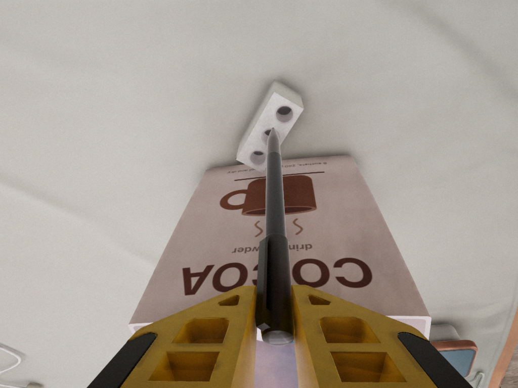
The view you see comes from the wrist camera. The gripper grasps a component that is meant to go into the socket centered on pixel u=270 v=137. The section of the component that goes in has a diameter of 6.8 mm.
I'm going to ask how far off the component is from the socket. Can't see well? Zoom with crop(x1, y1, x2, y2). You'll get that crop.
crop(220, 80, 320, 180)
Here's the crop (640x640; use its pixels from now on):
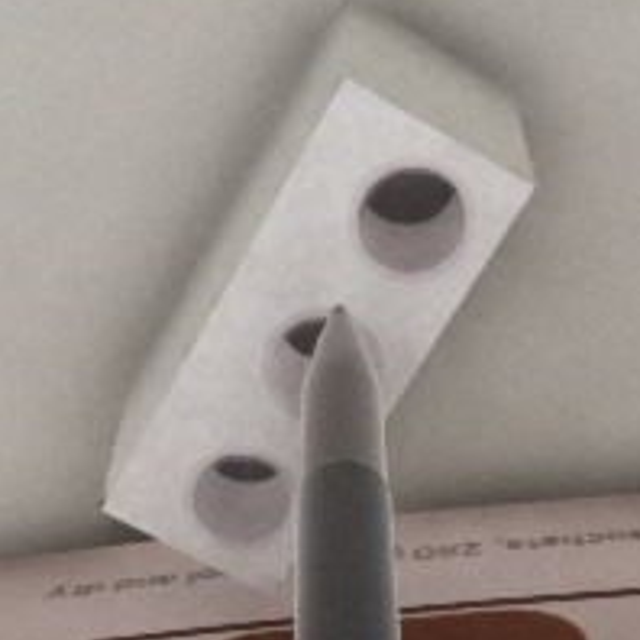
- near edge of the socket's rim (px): (323, 317)
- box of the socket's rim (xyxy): [270, 317, 374, 414]
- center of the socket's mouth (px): (322, 366)
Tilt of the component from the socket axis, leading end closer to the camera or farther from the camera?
closer
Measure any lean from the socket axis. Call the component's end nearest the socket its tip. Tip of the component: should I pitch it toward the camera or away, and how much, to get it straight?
Away, 4°
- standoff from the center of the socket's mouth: 4.5 mm
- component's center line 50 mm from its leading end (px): (342, 546)
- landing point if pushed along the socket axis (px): (339, 291)
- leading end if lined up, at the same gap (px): (321, 382)
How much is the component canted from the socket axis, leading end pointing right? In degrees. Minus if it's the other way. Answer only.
-1
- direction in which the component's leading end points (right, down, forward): [0.03, -0.61, 0.79]
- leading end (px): (339, 306)
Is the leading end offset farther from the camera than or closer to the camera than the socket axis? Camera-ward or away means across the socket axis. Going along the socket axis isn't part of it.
closer
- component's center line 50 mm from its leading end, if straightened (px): (334, 513)
